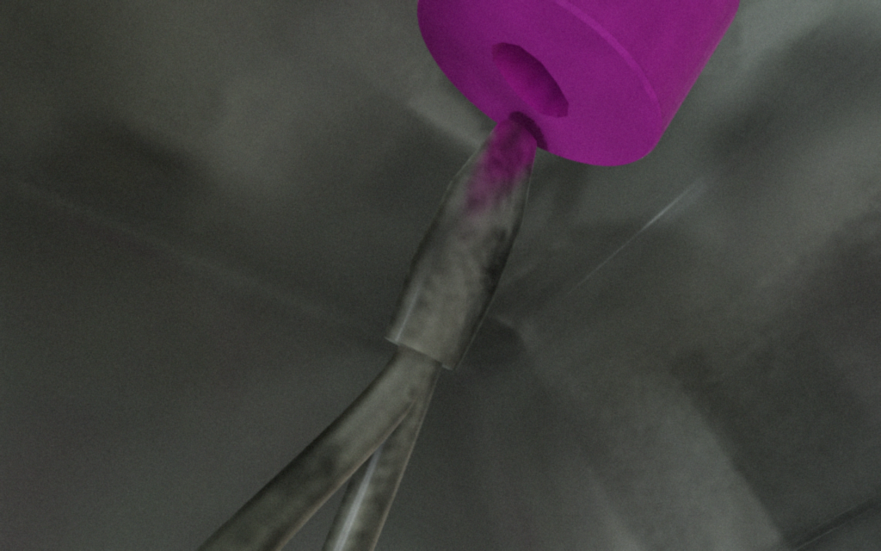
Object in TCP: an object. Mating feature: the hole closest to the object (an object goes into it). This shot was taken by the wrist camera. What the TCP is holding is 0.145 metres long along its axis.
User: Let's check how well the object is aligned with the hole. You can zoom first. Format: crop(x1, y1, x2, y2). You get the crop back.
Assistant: crop(190, 0, 690, 500)
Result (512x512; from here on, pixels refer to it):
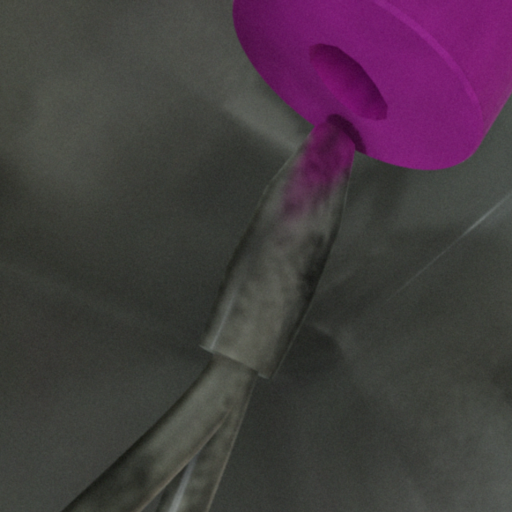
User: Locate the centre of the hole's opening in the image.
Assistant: [348, 83]
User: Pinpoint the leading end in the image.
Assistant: [336, 136]
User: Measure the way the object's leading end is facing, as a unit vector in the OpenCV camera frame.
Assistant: [0.40, -0.90, 0.19]
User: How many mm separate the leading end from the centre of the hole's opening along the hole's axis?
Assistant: 3 mm
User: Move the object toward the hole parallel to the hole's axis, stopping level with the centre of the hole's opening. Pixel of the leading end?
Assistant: [347, 120]
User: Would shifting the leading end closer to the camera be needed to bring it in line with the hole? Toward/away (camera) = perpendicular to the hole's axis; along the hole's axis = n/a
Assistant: Yes
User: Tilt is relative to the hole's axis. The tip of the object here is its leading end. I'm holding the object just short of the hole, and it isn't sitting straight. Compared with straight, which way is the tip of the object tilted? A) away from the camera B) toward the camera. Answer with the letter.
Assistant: A
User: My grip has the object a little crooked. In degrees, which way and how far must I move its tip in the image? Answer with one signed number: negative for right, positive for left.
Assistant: -9°
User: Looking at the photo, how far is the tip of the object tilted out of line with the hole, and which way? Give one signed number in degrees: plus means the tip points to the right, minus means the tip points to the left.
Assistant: -9°
